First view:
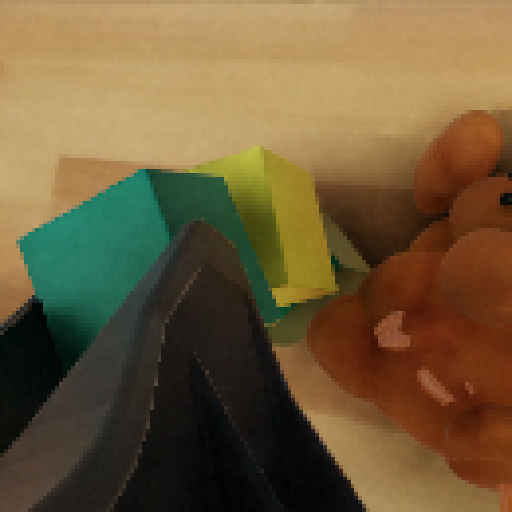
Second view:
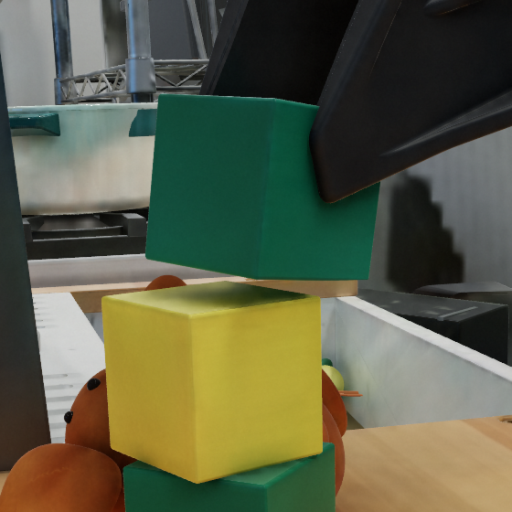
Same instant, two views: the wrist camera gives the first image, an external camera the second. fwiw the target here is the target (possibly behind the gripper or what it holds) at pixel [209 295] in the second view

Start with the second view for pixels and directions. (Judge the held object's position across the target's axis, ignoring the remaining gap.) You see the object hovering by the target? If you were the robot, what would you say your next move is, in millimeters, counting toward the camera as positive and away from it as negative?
+2 mm
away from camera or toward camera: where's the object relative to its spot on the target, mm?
away from camera, 2 mm
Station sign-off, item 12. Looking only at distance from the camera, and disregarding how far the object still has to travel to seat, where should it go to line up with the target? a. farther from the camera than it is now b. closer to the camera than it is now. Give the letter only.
b
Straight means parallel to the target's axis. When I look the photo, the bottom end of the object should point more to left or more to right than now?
right
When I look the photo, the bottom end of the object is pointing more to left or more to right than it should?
left
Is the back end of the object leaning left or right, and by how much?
Right, 7.5°
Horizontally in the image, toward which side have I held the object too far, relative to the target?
The right.
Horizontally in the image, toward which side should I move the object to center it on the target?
The left.
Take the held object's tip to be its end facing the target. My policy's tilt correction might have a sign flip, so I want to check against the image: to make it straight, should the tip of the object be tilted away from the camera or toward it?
The tip should be tilted away from the camera.
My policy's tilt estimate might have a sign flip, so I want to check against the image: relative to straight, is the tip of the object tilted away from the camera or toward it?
The tip is tilted toward the camera.
